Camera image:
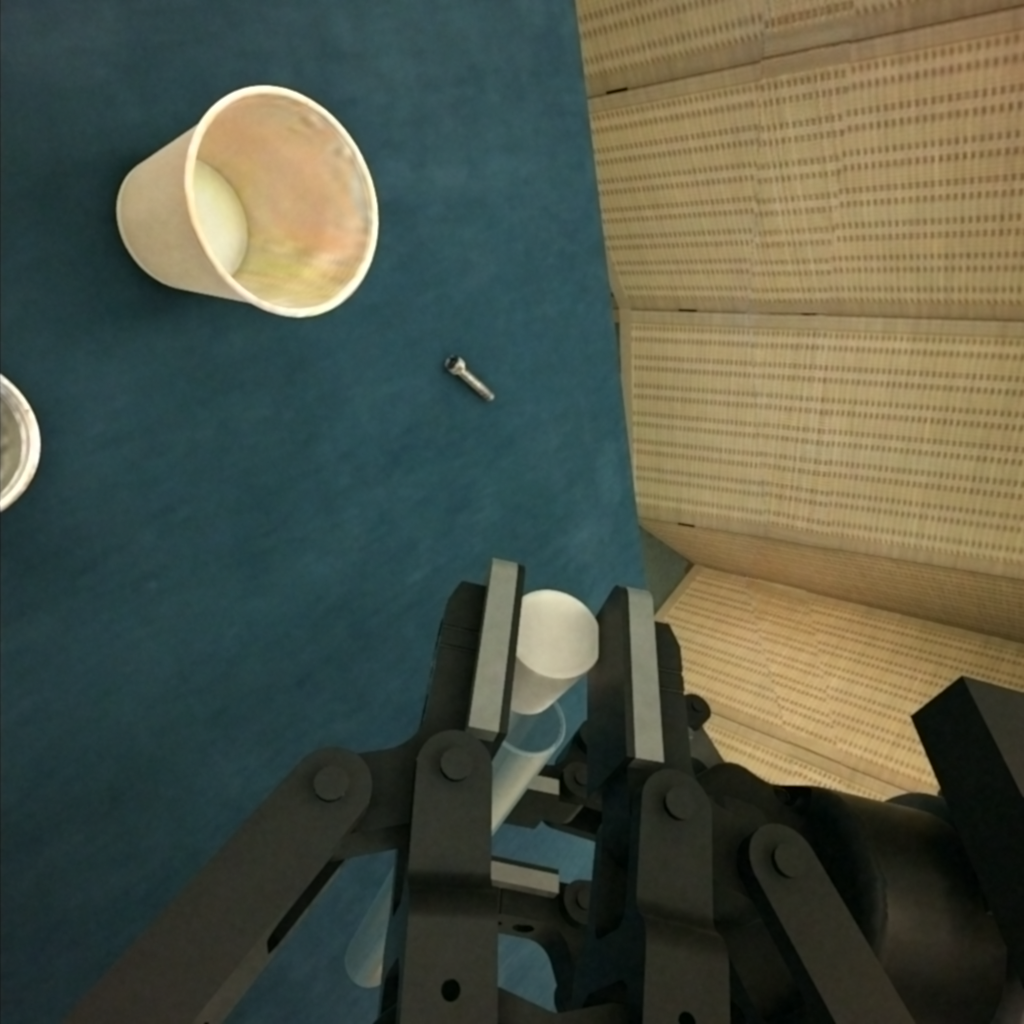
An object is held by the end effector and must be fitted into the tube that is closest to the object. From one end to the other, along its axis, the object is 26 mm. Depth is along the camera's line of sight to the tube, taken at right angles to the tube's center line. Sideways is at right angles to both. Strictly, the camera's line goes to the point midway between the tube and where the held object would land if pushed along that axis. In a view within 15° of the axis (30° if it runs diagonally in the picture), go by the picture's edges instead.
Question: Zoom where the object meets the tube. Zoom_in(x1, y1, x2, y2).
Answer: zoom_in(410, 570, 620, 780)
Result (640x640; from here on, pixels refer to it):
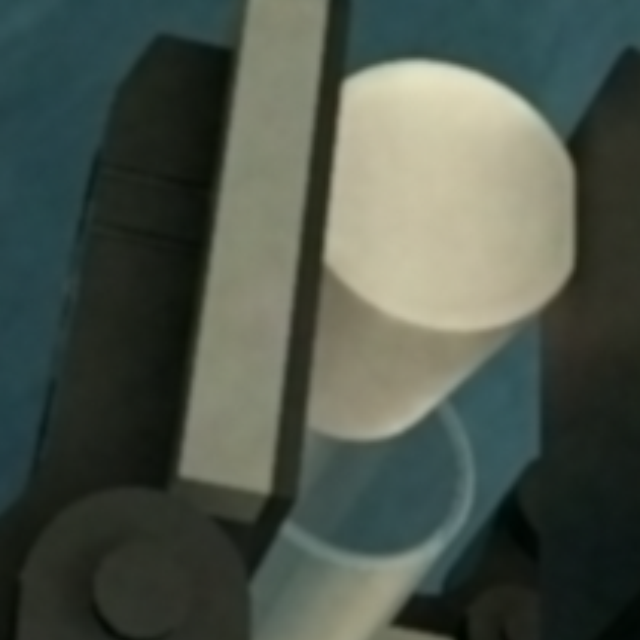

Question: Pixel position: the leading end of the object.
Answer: (348, 348)

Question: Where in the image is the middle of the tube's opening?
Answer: (355, 445)

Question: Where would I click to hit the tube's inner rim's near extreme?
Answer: (304, 528)

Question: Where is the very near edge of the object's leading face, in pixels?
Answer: (299, 425)

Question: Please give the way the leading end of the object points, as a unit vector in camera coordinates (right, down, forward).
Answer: [-0.23, 0.60, 0.77]

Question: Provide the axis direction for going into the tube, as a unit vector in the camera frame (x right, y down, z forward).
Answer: [-0.33, 0.70, 0.63]

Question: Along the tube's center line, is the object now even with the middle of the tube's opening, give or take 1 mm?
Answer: no

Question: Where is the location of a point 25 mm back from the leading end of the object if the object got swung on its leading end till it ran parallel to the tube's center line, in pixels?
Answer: (467, 152)

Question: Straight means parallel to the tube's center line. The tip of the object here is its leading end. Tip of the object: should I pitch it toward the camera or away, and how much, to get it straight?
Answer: Toward, 11°

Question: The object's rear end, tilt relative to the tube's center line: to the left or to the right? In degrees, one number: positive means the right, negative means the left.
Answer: 0

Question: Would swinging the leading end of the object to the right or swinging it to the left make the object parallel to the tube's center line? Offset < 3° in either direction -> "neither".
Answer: neither

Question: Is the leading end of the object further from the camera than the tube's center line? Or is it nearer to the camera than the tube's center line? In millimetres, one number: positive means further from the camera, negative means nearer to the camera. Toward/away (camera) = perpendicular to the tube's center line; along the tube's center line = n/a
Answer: -2.6

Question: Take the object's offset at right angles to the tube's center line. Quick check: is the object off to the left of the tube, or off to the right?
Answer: It's off to the left.

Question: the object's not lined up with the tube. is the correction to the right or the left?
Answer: to the right
